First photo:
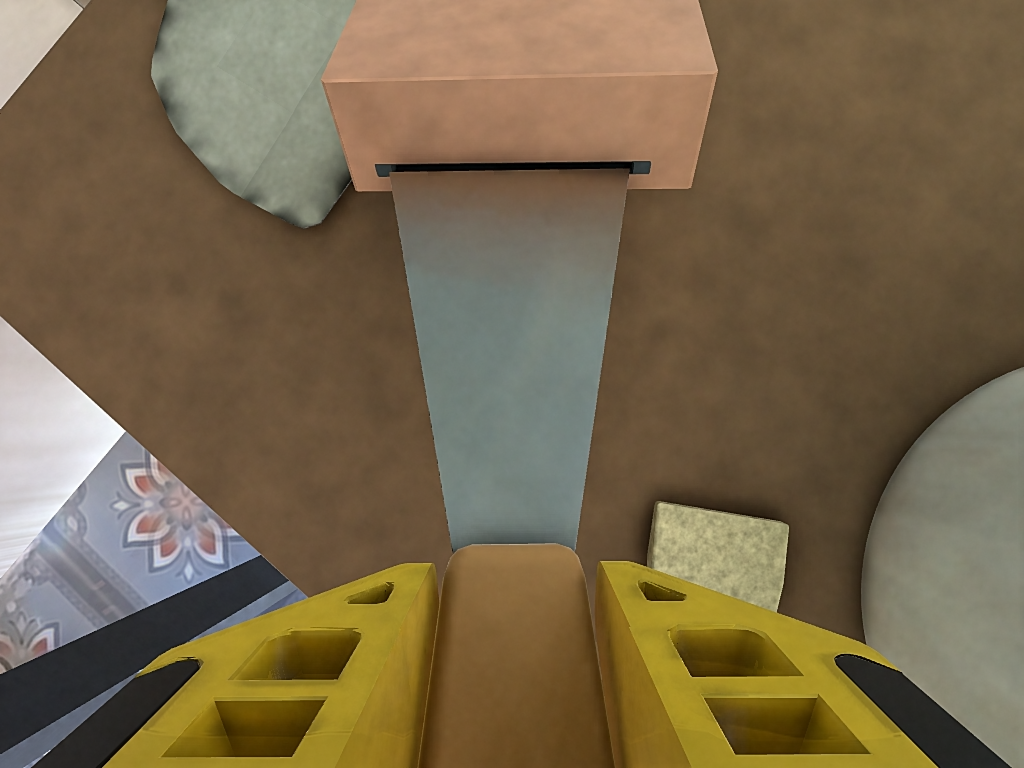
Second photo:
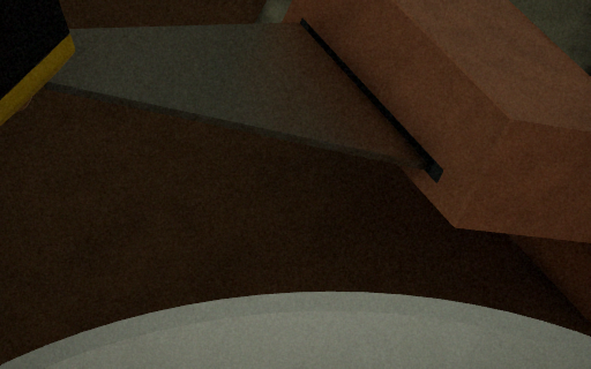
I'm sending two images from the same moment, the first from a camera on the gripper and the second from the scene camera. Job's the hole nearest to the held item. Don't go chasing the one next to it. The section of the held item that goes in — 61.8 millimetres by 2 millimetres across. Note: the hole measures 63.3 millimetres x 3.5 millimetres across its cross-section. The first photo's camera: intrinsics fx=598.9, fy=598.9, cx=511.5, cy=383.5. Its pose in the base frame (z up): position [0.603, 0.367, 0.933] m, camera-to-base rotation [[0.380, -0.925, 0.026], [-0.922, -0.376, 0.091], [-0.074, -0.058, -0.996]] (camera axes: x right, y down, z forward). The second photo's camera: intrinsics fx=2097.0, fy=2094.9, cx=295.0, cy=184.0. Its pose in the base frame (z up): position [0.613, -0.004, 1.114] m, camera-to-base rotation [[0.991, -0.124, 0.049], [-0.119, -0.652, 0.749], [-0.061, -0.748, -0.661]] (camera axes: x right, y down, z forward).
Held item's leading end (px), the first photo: (509, 172)
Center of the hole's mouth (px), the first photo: (511, 169)
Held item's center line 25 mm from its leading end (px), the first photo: (510, 239)
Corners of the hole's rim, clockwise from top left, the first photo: (390, 164), (634, 161), (632, 173), (393, 176)
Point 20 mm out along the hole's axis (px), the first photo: (506, 219)
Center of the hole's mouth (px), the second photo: (366, 96)
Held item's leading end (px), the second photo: (360, 93)
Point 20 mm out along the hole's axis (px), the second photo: (304, 87)
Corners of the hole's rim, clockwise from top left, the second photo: (309, 26), (434, 161), (428, 173), (304, 37)
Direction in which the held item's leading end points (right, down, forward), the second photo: [0.75, 0.05, 0.66]
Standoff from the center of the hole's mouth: 2.0 mm
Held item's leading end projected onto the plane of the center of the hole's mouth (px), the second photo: (366, 94)
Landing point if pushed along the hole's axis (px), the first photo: (509, 167)
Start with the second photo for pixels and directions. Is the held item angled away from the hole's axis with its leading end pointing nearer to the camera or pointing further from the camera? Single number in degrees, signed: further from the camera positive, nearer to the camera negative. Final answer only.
2.9
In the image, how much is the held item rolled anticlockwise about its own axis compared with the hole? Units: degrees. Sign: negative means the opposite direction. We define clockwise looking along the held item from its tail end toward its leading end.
-2.3
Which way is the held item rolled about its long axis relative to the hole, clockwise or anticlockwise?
Clockwise
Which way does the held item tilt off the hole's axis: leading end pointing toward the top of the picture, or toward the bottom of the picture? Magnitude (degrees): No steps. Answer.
2.5 deg up
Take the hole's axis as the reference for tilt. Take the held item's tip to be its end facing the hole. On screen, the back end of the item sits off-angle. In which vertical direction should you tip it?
Up
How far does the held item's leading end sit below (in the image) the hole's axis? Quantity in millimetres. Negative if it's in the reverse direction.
-0.6
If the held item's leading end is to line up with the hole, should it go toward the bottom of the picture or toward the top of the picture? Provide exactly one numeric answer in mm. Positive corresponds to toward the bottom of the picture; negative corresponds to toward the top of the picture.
0.6
